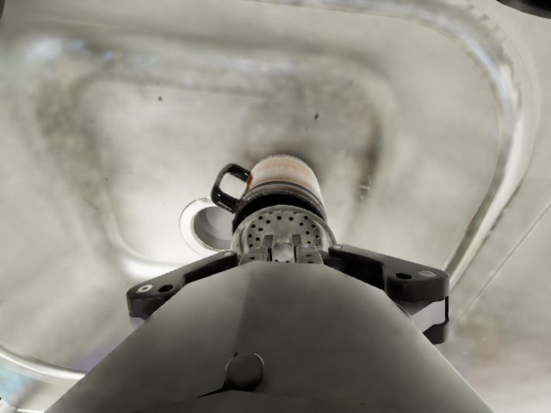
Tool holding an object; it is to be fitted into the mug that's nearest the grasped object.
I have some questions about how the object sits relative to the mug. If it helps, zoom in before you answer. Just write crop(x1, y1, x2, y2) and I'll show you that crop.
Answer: crop(190, 160, 370, 340)
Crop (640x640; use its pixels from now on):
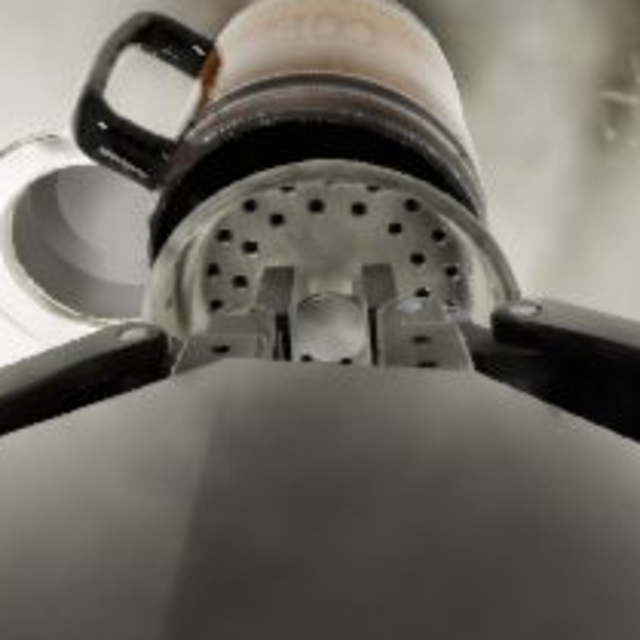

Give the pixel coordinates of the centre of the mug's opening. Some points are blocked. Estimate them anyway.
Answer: (316, 269)

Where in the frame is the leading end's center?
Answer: (331, 286)

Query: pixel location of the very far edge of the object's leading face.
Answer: (326, 391)

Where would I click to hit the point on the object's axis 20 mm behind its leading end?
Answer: (330, 336)

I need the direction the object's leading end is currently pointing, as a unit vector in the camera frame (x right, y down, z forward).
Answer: [0.05, -0.40, 0.92]

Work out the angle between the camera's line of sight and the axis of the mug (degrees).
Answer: 36 degrees

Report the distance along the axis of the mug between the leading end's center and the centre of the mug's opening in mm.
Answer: 7 mm

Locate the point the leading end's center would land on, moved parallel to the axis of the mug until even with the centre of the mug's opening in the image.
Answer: (331, 270)

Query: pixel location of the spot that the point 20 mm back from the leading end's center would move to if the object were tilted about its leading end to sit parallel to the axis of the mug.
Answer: (330, 342)

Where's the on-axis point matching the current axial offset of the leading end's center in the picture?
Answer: (316, 285)

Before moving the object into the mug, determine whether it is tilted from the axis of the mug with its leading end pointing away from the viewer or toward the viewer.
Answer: Away

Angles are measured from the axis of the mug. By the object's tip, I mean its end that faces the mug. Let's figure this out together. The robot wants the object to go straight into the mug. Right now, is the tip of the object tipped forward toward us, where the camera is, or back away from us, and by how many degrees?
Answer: Back away from us, 5 degrees.

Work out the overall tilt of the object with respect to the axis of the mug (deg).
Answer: 5 degrees
